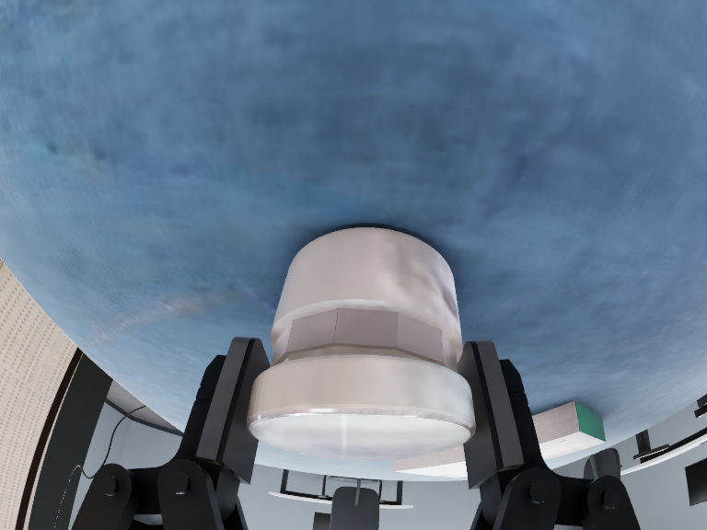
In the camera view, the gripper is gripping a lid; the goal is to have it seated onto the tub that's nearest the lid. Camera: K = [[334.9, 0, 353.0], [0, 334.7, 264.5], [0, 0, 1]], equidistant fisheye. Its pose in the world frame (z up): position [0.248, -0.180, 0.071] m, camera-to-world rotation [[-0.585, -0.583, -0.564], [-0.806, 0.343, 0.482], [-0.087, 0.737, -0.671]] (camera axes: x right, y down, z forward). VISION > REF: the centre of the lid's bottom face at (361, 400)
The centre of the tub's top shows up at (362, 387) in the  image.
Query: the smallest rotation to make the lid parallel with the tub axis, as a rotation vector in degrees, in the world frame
[-3, 2, 0]

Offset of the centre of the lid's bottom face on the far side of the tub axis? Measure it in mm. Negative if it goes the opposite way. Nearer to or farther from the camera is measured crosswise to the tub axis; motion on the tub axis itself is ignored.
-0.8

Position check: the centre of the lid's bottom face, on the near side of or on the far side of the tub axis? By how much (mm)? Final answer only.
near side, 0.8 mm

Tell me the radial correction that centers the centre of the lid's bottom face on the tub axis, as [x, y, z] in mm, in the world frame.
[-0.7, 0.4, 0.0]

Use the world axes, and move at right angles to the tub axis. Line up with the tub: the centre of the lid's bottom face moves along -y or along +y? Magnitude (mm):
+y, 0.4 mm

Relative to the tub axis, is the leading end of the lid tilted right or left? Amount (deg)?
left, 3°

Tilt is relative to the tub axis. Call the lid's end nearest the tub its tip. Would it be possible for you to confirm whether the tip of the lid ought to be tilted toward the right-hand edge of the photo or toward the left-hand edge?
It ought to be tilted toward the right-hand edge.
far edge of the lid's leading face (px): (359, 427)
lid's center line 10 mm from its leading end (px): (360, 435)
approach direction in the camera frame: [0.09, -0.74, 0.67]
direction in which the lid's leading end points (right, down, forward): [0.03, -0.74, 0.68]
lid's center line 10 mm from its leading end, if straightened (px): (358, 435)
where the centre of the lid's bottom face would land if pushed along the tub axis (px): (362, 386)
